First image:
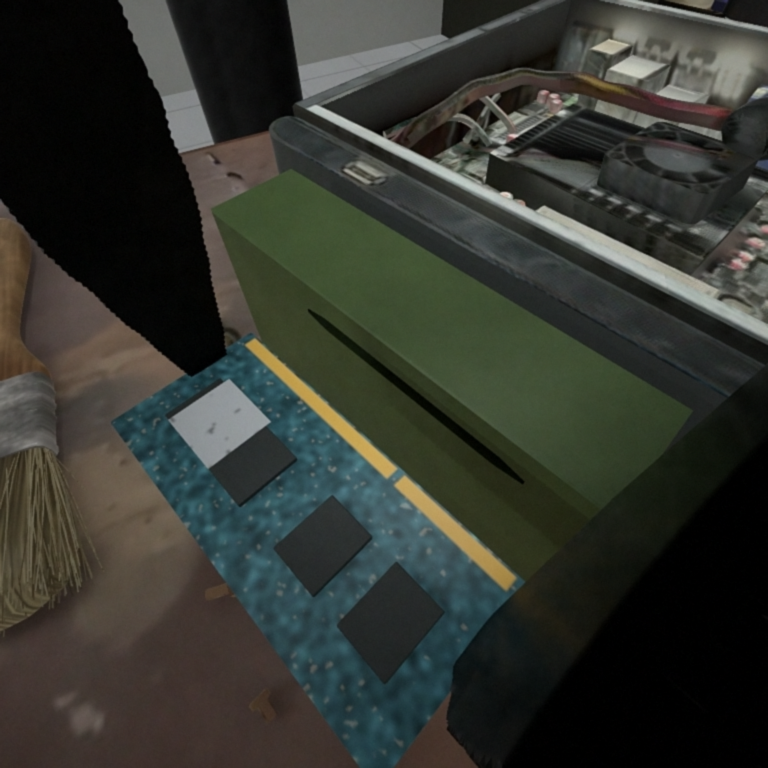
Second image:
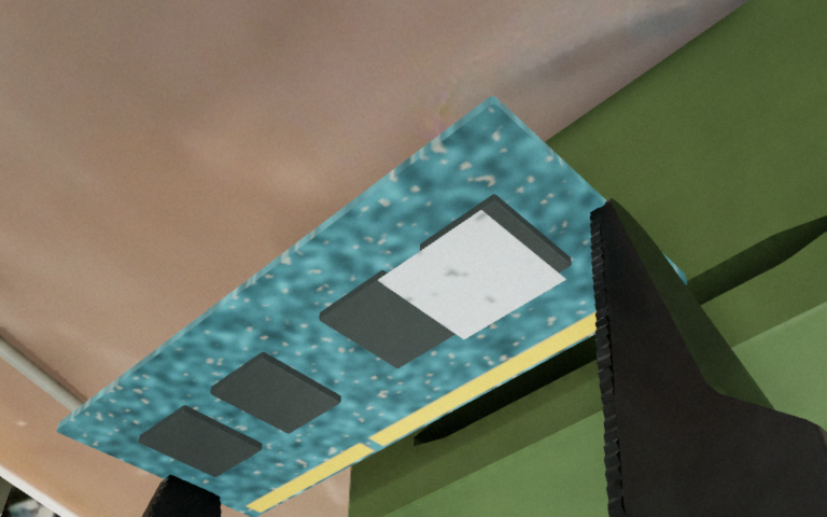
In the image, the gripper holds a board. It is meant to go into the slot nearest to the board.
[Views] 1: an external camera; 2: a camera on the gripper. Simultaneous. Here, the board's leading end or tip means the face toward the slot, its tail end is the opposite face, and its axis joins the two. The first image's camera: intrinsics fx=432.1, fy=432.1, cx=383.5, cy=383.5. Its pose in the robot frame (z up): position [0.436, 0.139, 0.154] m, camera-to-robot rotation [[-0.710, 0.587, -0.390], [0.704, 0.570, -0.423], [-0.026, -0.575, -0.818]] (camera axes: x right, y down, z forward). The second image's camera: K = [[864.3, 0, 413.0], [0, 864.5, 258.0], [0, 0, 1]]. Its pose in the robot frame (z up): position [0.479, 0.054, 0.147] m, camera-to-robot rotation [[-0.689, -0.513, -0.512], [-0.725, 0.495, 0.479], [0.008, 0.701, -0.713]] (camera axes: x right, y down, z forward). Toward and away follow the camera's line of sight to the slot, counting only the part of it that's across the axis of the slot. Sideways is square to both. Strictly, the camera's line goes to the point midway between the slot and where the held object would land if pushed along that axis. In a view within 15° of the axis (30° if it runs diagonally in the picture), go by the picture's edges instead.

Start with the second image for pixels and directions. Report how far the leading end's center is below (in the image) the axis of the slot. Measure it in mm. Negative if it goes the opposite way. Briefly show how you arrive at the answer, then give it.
Leading end at (436, 416), slot at (595, 345)
Gap along the axis ≈ 20.9 mm
Pushed straight in, it lands at (544, 483)
Its miss has a component of 142.0 px down in the image
Scale that way ≈ 7.46 px/mm
Offset = 142.0 / 7.46 = 19.0 mm
=> 19.0

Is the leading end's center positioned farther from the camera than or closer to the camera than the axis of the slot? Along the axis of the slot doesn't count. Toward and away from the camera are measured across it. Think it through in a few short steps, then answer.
The second image: leading end at (436, 416), slot at (595, 345)
The first image: leading end at (364, 436), slot at (400, 384)
Let g be the gap along the axis, d the offset away from the second image's camera, and s the offset downward in the second image
s ≈ 19.0 mm
In the second image it looks 9.1 mm out along the axis: 0.72 g + 0.69 d - 0.07 s = 9.1
In the first image it looks 2.9 mm across the axis (down is positive): 0.89 d + 0.46 s = 2.9
Solving: g = 20.8 mm, d = -6.6 mm
=> Closer

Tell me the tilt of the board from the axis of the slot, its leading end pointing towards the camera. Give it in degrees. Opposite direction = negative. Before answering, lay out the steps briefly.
If it were straight, the board would be seen about 52° from end-on
It's seen about 52° from end-on
Its tail end leans 52 - 52 = 0°
=> 0

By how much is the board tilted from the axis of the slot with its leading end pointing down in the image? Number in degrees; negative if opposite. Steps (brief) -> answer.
Leading end at (436, 416)
20 mm back along its center line: (308, 339)
If it were straight, that would be at (308, 336)
The difference has a component of 2.1 px down in the image
At about 9.48 px/mm, that's 2.1 / 9.48 = 0.2 mm
Its tail end leans asin(0.2 / 20) = 1° that way, so its leading end points up in the image
=> -1
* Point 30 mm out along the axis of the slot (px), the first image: (300, 469)
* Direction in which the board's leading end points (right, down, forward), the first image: [0.71, -0.58, 0.40]
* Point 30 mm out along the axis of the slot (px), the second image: (450, 229)
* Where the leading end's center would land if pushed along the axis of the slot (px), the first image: (443, 368)
